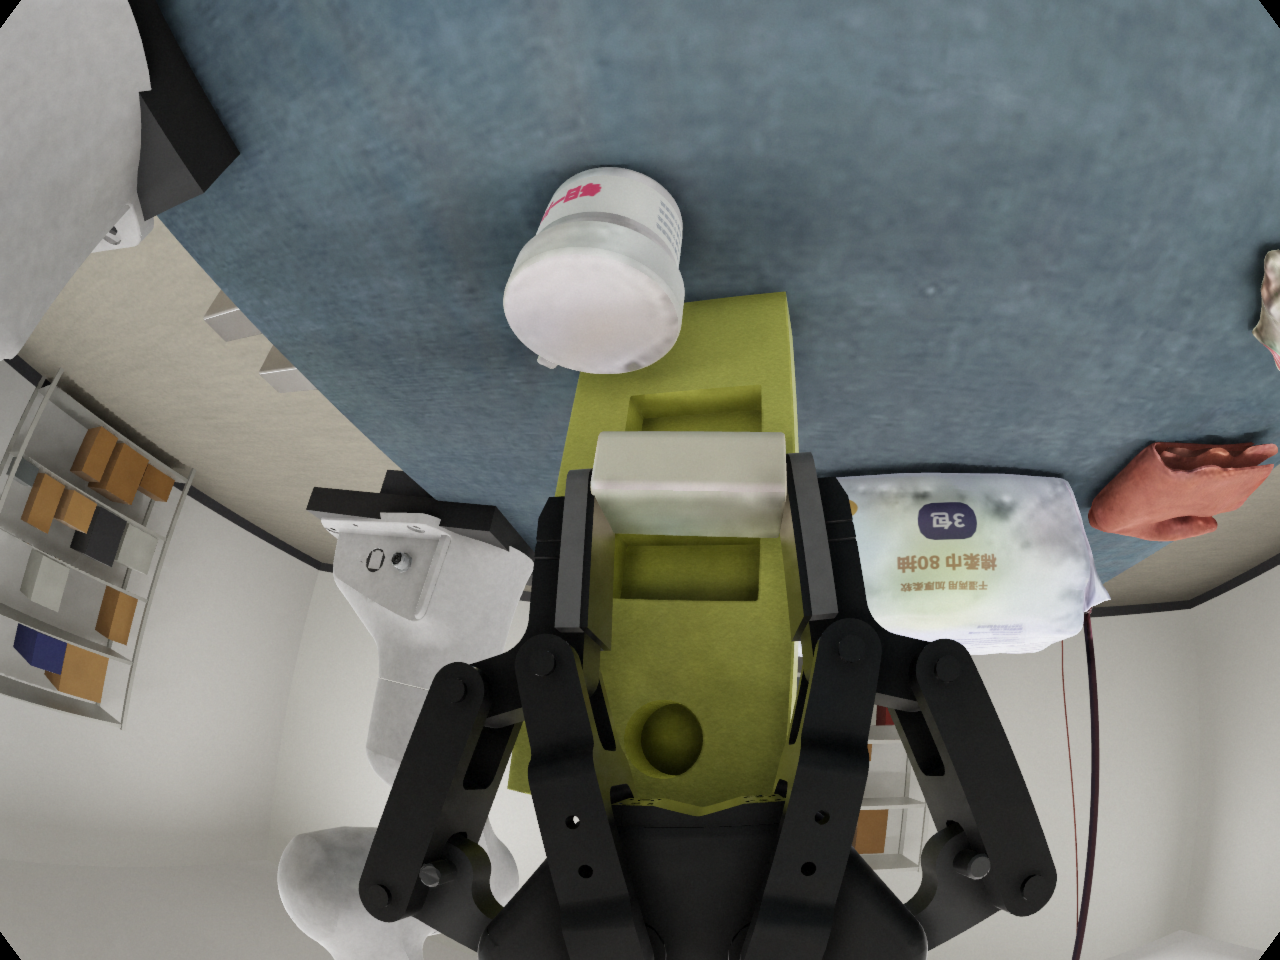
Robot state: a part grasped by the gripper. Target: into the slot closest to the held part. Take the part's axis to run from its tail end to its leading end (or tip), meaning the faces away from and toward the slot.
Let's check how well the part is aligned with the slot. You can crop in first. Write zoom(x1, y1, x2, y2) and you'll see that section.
zoom(510, 380, 940, 810)
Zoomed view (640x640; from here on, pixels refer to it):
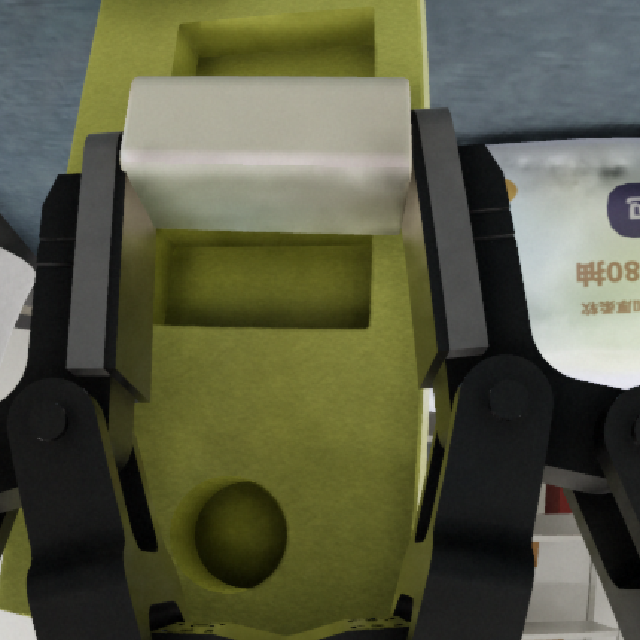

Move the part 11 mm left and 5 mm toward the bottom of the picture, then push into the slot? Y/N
No. Swing the part's tail end 9 deg left, pivoting on its leading end. Then make that move, and guide it straight in.

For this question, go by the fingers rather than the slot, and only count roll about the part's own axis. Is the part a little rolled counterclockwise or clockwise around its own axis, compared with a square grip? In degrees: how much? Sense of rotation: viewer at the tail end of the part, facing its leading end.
6 deg clockwise

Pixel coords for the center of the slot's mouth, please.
(253, 273)

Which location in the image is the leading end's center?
(277, 192)

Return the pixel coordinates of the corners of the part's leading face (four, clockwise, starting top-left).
(164, 149), (399, 153), (399, 238), (153, 231)

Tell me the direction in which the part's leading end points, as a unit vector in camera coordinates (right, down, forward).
[0.16, 0.47, 0.87]

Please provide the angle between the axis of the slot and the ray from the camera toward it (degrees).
23

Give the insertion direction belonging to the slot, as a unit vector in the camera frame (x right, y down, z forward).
[0.31, 0.45, 0.84]

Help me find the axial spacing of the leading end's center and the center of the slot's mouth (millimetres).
26

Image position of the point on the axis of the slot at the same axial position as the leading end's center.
(215, 225)

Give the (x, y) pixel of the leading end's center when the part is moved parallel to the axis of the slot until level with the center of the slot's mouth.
(306, 244)

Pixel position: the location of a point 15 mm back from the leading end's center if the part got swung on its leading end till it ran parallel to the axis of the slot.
(255, 152)

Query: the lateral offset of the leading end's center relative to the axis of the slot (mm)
12
